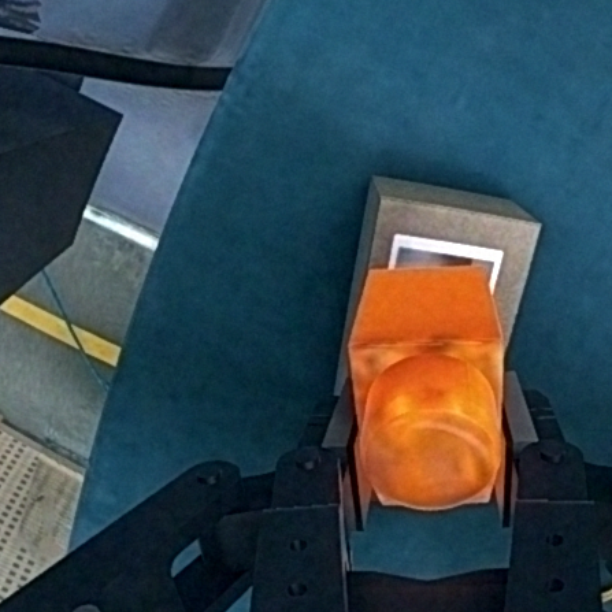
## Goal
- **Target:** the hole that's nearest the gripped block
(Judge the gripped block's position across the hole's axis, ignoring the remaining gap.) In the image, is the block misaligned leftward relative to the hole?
Yes

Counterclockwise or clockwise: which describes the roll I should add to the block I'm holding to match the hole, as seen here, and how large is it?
Clockwise, 14°.

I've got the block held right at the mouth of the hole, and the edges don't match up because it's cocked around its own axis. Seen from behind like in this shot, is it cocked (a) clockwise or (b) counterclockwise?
b

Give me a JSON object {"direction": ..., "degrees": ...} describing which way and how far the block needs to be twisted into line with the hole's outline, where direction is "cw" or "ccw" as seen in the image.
{"direction": "cw", "degrees": 14}

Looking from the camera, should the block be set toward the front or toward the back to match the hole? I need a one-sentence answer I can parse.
It should be set toward the back.

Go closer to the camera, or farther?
Farther.

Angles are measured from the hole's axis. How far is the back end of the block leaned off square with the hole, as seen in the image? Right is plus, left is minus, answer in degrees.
-9°
